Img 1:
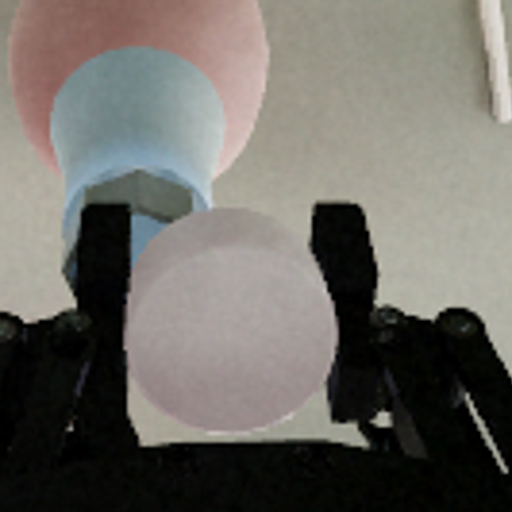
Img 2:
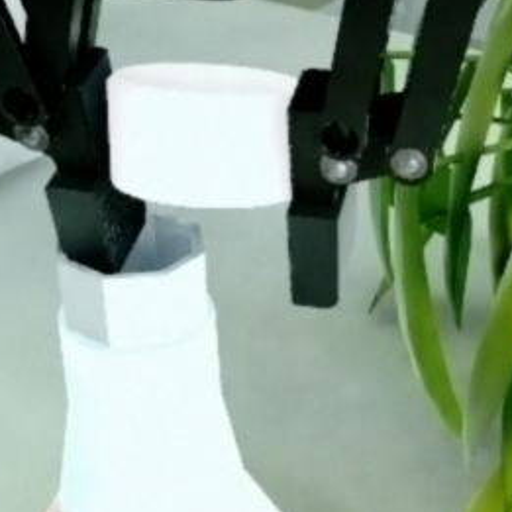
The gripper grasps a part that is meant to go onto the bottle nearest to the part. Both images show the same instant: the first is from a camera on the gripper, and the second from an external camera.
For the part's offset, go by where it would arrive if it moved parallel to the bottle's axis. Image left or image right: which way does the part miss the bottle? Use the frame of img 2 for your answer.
Image right

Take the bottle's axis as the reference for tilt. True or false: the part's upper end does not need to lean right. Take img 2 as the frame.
true

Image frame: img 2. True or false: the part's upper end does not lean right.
false

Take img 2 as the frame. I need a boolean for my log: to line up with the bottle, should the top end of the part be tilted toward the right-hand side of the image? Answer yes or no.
no

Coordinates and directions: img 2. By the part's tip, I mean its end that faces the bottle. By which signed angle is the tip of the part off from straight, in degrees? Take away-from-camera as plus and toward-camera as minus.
-10.5°

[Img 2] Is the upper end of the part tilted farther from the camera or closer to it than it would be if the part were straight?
farther

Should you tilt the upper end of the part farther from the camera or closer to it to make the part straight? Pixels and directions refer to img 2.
closer
